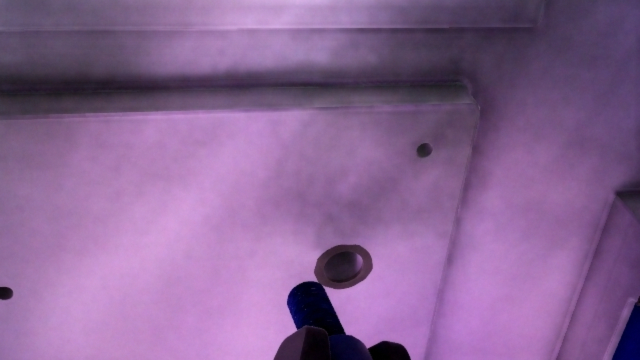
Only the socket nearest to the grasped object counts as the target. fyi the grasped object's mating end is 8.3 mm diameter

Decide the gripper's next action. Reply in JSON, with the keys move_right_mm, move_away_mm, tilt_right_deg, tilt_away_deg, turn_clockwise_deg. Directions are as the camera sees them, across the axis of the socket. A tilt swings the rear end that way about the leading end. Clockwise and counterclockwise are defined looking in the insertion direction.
{"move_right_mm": 9.3, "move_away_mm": 5.0, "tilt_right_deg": -4, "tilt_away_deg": 7, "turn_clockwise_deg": 0}
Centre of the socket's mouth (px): (343, 267)
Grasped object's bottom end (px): (305, 296)
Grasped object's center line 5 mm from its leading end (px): (311, 311)
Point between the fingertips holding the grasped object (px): (335, 341)
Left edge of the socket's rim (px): (323, 273)
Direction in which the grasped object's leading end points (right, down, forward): [-0.25, -0.44, 0.86]
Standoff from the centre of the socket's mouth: 10.1 mm
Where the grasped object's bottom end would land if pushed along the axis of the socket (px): (296, 263)
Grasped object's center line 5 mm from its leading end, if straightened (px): (310, 313)
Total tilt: 8°
